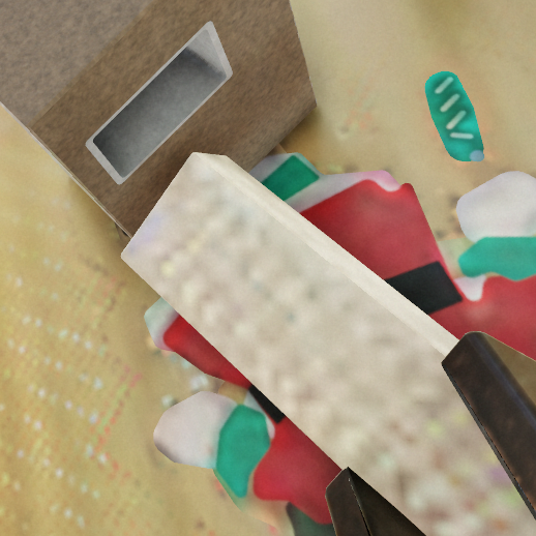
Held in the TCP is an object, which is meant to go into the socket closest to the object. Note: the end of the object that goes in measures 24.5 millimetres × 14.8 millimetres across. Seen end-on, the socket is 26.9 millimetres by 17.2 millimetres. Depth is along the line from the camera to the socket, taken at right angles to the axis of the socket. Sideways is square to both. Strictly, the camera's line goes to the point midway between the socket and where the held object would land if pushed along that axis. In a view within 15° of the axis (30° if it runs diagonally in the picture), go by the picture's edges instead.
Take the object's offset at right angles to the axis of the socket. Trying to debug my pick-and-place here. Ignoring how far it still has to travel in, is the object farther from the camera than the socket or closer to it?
Farther
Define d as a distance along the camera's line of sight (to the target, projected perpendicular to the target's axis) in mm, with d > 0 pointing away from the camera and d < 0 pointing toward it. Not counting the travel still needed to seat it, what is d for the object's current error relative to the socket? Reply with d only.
14.7
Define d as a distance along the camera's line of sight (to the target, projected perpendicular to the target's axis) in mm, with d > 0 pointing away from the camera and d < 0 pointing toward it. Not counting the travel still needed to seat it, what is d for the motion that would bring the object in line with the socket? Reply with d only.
-14.7
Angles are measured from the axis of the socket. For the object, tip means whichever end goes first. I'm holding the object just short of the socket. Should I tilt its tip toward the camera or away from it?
Away from the camera.
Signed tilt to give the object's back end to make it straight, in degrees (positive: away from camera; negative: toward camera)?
-5°
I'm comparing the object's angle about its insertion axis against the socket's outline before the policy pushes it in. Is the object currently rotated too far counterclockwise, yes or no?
Yes.
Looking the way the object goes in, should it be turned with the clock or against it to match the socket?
With it
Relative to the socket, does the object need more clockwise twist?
Yes.
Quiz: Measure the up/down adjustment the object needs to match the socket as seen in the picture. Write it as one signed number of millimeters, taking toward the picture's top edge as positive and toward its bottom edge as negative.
+12.0 mm
